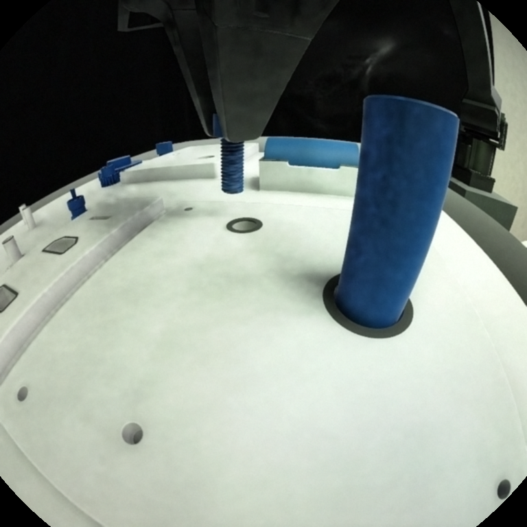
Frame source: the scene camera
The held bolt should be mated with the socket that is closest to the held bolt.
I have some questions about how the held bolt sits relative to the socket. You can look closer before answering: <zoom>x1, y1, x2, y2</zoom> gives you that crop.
<zoom>170, 90, 330, 250</zoom>
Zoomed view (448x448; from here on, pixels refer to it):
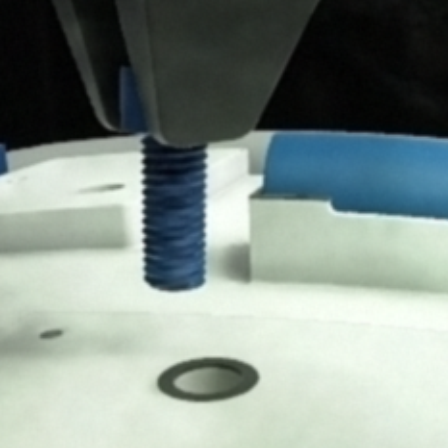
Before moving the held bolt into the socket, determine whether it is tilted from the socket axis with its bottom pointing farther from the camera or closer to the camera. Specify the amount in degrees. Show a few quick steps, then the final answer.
If it were straight, the held bolt would be seen about 73° from end-on
It's seen about 69° from end-on
Its rear end leans 73 - 69 = 4° closer to the camera, so its bottom points farther from the camera
Answer: farther, 4°
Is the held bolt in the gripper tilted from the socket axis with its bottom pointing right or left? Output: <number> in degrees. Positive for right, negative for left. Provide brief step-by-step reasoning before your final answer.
Bottom at (174,281)
10 mm back along its center line: (174,208)
If it were straight, that would be at (169,206)
The difference has a component of 4.6 px right
At about 8.0 px/mm, that's 4.6 / 8.0 = 0.6 mm
Its rear end leans asin(0.6 / 10) = 3° that way, so its bottom points left
Answer: -3
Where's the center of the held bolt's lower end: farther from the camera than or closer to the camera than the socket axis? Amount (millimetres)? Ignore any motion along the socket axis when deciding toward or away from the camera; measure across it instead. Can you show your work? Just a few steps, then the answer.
Bottom at (174,281), socket at (208,377)
Gap along the axis ≈ 10.2 mm
Pushed straight in, it lands at (180,351)
Its miss has a component of 28.6 px farther from the camera
Scale that way ≈ 3.08 px/mm
Offset = 28.6 / 3.08 = 9.3 mm
Answer: farther, 9.3 mm
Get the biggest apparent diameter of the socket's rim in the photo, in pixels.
71 px
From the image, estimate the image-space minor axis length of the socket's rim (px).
30 px
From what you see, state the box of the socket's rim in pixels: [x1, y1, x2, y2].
[172, 363, 243, 394]
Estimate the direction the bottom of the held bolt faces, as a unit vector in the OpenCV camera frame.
[-0.05, 0.78, 0.63]
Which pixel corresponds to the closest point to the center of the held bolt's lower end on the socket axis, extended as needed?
(203,301)
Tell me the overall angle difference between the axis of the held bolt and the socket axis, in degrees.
6°
